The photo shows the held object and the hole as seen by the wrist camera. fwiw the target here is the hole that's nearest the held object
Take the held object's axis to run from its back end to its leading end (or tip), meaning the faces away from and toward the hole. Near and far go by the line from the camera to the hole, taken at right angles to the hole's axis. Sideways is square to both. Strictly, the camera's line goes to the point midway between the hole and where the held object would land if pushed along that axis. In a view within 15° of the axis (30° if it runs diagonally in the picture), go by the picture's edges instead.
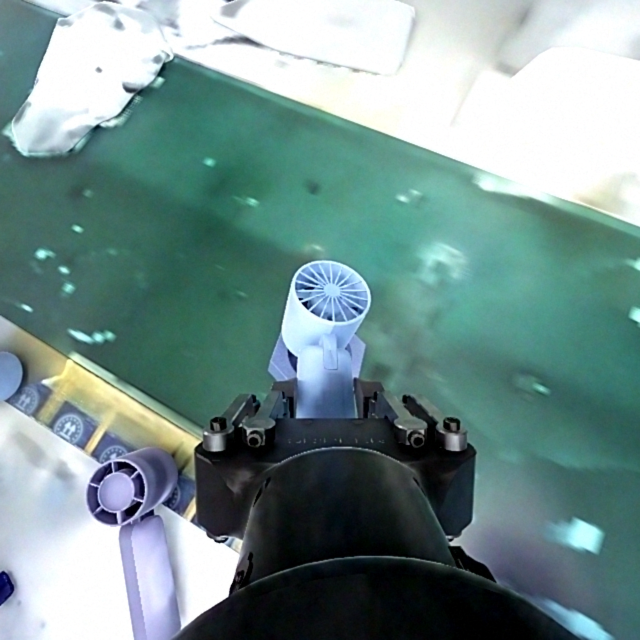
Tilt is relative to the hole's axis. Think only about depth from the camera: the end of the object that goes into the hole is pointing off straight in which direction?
Toward the camera
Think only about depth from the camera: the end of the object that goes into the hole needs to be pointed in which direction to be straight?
Away from the camera
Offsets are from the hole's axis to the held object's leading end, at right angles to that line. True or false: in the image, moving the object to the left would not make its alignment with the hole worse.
False
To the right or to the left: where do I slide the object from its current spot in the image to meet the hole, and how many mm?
To the right, 11.1 mm
